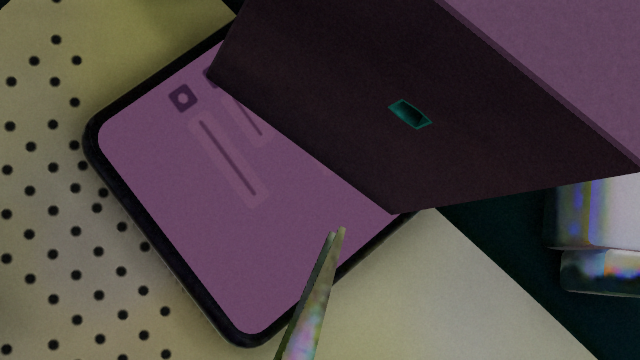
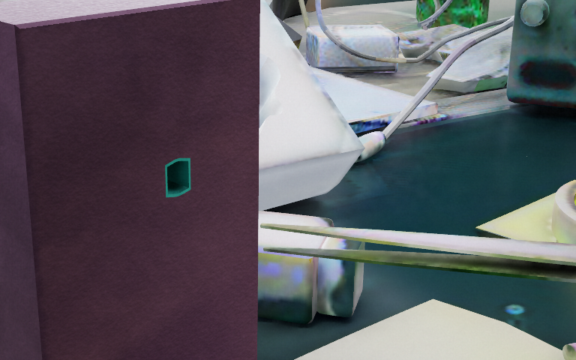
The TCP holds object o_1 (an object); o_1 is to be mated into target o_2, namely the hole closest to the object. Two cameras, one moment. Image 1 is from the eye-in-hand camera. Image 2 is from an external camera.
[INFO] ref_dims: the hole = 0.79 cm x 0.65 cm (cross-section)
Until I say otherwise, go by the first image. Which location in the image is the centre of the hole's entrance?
(409, 114)

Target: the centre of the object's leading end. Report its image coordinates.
(337, 229)

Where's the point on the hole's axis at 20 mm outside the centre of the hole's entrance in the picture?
(355, 197)

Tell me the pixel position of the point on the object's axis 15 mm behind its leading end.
(313, 300)

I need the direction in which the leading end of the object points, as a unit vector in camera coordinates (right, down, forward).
[0.32, -0.88, 0.35]

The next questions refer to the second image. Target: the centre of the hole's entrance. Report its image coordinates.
(178, 177)

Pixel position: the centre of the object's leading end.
(262, 237)

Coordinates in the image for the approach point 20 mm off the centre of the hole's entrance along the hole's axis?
(238, 199)

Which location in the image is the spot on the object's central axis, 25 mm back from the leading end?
(364, 245)

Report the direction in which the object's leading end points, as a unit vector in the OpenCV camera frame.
[-0.85, -0.04, 0.52]

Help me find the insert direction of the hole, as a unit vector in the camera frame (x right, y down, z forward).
[-0.73, -0.24, 0.64]

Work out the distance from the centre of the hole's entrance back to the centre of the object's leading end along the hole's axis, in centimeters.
2.5

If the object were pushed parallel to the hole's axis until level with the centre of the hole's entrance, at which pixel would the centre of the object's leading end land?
(186, 206)

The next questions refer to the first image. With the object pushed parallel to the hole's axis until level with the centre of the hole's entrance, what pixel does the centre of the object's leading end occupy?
(403, 128)

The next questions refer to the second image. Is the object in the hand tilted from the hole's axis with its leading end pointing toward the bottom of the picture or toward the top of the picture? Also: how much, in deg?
14° down

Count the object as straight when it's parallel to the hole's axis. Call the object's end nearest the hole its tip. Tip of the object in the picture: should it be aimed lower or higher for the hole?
higher

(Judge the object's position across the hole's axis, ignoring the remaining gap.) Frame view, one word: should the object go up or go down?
up

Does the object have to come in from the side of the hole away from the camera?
Yes

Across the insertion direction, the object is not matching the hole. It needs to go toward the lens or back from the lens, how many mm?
Toward the lens, 6 mm.

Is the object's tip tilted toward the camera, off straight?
Yes.

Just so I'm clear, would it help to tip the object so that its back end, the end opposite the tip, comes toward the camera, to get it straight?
Yes

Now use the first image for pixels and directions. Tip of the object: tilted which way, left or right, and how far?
14° to the left

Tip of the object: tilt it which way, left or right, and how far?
14° to the right
